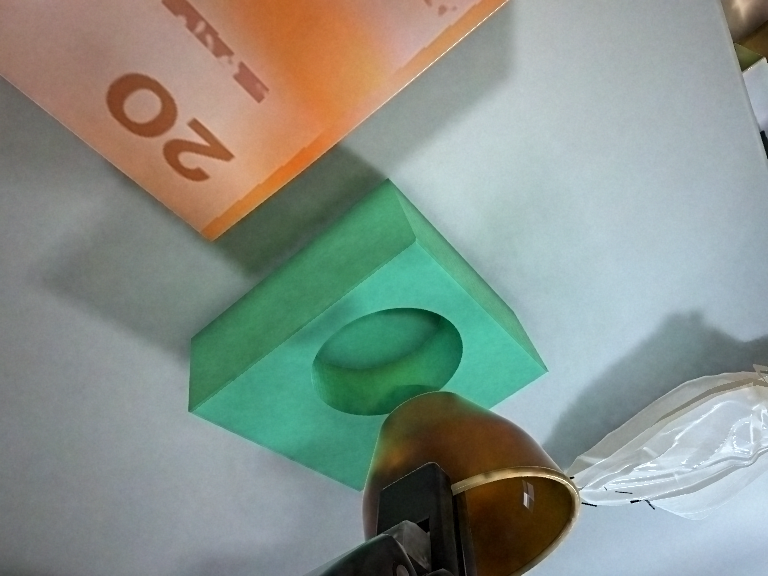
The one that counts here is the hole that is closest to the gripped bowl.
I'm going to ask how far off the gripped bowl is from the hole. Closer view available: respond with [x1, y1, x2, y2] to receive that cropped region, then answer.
[180, 176, 580, 576]
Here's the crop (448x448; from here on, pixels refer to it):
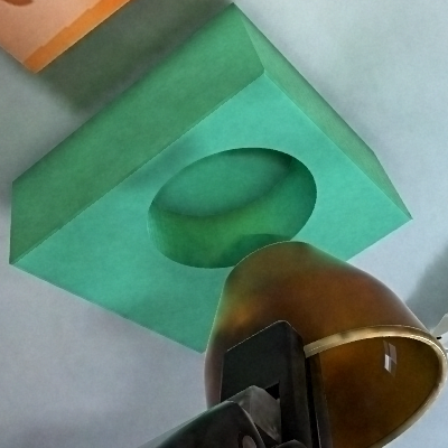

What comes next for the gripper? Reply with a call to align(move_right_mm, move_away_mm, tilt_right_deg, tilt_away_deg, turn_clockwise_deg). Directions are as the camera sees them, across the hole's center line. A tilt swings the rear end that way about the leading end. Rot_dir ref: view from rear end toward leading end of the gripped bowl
align(-6.4, 1.0, -5, 2, 0)

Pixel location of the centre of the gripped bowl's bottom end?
[273, 277]

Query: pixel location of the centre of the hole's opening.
[233, 212]

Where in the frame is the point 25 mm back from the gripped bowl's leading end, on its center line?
[300, 337]

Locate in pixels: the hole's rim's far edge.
[250, 261]

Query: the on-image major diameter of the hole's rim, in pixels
175

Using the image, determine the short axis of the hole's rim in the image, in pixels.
113

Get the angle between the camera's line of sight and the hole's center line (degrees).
50

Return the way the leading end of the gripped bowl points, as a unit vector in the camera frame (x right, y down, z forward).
[-0.29, -0.58, 0.76]

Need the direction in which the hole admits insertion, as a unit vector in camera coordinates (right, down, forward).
[-0.22, -0.63, 0.74]

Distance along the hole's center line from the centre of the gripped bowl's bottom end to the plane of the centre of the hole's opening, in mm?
33.5 mm

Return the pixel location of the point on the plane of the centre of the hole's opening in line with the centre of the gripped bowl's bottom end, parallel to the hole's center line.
[249, 206]

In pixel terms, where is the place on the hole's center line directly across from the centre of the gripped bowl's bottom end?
[255, 284]
